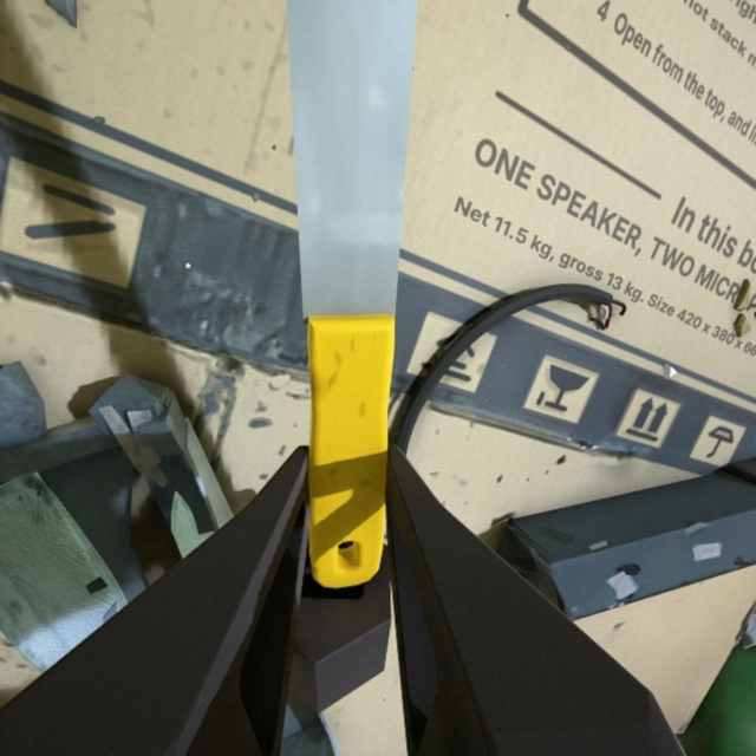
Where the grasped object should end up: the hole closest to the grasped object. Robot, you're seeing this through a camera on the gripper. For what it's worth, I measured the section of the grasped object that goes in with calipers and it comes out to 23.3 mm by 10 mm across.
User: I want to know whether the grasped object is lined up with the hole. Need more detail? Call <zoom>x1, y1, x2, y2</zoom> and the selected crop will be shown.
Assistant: <zoom>210, 400, 450, 640</zoom>
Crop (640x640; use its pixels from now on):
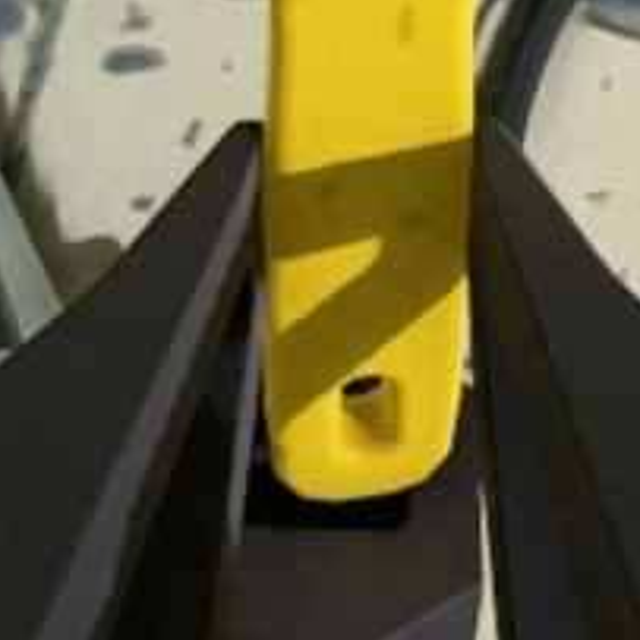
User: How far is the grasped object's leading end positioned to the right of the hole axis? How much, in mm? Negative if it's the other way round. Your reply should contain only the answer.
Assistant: 7.0
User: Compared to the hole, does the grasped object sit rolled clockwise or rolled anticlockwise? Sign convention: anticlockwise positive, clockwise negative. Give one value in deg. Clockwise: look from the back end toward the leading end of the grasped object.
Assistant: 11
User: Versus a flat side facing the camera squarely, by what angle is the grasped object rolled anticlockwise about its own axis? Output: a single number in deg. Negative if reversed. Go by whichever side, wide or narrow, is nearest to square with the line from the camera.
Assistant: 8
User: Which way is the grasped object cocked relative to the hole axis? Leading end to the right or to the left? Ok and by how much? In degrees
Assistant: 0 deg
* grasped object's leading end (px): [360, 467]
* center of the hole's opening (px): [307, 471]
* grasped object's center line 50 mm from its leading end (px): [366, 200]
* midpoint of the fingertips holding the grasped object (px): [368, 162]
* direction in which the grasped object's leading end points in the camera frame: [-0.06, 0.85, 0.52]
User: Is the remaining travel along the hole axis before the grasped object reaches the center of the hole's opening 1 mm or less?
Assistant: yes
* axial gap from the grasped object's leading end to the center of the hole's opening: 0.4 mm
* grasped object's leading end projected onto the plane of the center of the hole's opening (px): [360, 469]
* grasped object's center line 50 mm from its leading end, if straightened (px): [365, 203]
